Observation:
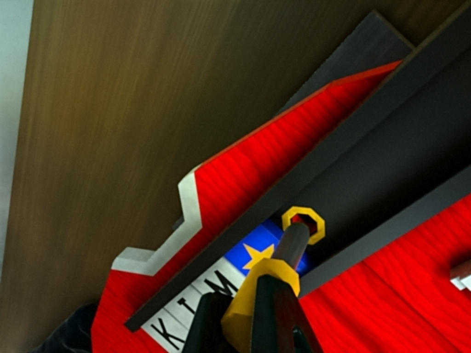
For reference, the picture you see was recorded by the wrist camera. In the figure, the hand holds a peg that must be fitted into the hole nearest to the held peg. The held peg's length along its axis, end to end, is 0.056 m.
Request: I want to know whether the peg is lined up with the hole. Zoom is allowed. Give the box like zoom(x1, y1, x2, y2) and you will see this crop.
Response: zoom(260, 150, 400, 290)
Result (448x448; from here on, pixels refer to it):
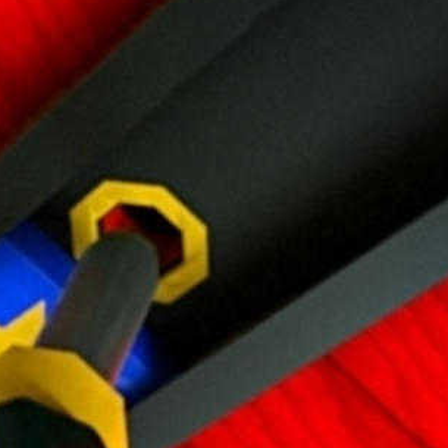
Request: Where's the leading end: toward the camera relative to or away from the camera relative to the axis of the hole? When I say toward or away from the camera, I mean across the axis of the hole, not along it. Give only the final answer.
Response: Toward
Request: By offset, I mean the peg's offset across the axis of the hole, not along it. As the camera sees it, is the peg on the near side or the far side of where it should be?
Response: the near side
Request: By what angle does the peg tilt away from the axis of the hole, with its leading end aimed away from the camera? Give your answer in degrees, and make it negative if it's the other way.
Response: 2
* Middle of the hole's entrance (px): (138, 242)
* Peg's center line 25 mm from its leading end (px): (65, 379)
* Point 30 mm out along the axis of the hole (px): (65, 389)
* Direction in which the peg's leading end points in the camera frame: [0.39, -0.44, 0.81]
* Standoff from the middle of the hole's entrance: 11 mm
